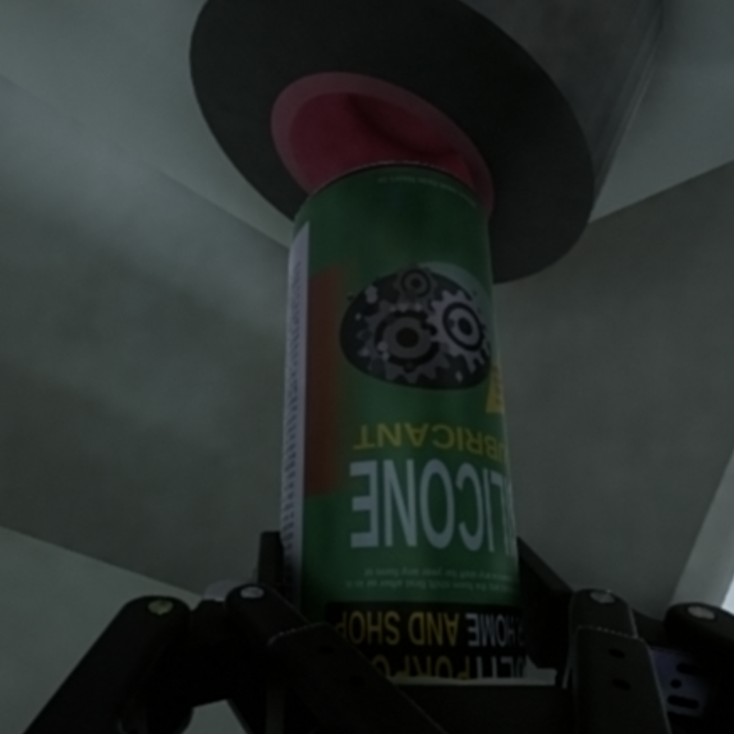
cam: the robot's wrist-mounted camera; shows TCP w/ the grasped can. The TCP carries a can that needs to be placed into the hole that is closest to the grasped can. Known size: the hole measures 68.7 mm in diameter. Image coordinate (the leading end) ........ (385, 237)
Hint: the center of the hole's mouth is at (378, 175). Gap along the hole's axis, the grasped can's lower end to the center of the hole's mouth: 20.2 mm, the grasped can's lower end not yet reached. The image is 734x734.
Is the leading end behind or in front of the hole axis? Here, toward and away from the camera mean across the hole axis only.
In front
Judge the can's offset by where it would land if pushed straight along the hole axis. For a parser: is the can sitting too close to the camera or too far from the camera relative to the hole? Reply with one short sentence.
It is too close to the camera.
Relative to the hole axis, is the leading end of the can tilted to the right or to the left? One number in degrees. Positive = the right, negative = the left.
-20
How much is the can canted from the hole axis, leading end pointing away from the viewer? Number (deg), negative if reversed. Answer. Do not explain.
18
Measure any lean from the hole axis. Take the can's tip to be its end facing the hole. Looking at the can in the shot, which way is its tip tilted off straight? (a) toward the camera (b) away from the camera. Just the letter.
b
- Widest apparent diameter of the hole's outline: 202 px
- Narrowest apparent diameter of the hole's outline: 119 px
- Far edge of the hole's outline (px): (361, 221)
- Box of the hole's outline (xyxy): [288, 92, 473, 236]
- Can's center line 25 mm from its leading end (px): (387, 300)
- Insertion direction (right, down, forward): [0.40, -0.91, 0.02]
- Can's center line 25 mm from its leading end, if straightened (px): (356, 303)
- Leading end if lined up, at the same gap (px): (355, 227)
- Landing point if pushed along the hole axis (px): (409, 184)
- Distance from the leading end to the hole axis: 11.4 mm
